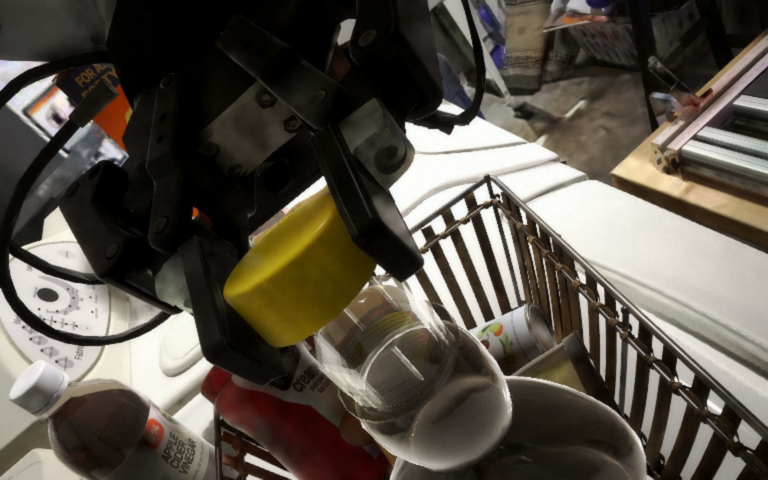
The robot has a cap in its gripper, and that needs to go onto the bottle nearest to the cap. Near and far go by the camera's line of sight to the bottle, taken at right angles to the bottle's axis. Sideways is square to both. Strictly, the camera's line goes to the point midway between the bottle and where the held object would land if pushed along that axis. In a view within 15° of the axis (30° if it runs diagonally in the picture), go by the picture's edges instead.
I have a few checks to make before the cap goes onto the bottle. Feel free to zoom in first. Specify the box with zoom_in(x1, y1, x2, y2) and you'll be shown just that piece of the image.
zoom_in(210, 190, 500, 480)
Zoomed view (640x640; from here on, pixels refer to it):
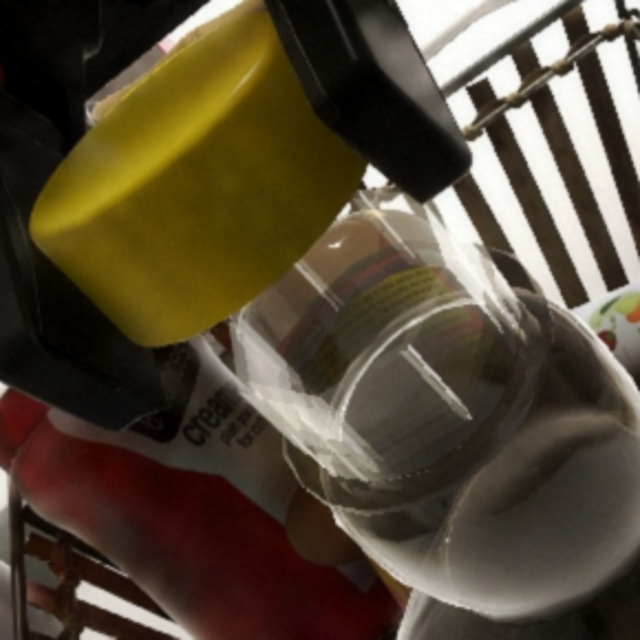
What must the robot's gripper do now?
Tilt the cap's back end 14 degrees towards the camera, pivoting on its bottom. Shift the cap 2 mm right and 7 mm towards the camera. Then slide it straight on.
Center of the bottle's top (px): (337, 290)
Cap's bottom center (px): (250, 225)
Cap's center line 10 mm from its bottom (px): (188, 158)
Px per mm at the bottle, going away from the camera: 5.8
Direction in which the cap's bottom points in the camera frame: [0.61, 0.72, 0.33]
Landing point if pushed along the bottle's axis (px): (297, 273)
